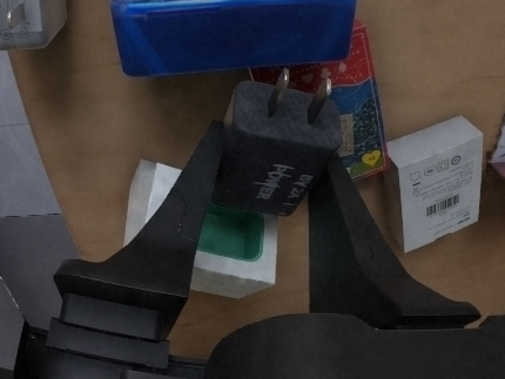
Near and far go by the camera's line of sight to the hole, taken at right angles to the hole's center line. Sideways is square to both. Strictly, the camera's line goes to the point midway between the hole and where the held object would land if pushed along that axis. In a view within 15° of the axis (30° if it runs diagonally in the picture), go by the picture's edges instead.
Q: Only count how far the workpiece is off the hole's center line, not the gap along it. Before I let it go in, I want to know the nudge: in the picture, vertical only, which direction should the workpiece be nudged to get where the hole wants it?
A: Down
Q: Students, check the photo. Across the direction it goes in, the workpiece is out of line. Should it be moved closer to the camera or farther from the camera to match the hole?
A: Closer
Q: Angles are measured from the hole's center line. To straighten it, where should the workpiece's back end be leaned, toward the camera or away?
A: It should be leaned away from the camera.
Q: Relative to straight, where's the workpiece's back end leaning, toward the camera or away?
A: It's leaning toward the camera.
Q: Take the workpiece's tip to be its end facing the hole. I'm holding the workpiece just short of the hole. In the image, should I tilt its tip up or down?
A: Up
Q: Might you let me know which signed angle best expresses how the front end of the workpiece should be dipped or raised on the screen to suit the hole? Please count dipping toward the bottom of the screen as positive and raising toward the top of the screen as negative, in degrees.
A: -12°
